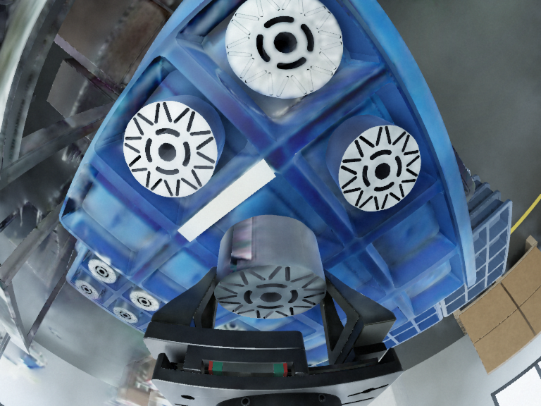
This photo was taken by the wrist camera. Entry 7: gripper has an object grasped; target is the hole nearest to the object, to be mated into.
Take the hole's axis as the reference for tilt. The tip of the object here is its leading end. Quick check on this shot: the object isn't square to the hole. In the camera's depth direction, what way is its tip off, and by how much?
Toward the camera, 8°

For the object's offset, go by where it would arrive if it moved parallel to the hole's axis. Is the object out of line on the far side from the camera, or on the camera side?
On the camera side, 19.7 mm.

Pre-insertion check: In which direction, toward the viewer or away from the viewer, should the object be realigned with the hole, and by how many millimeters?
Away from the viewer, 19.7 mm

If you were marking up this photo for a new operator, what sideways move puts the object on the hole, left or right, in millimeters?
Right, 3.7 mm

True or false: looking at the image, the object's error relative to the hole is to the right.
False
